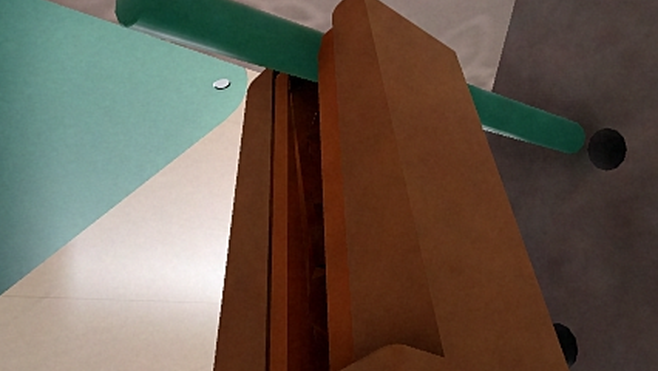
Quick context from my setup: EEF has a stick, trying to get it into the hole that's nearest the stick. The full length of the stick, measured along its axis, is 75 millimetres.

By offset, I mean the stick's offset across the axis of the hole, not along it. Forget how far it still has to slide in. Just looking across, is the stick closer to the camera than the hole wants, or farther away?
farther away
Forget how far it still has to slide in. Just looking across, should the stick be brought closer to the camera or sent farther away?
closer
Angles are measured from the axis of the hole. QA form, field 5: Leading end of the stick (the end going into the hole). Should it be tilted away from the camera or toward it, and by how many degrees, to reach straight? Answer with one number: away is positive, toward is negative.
-4°
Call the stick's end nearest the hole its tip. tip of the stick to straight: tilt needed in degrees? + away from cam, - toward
-4°
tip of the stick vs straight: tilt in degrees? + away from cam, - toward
+4°
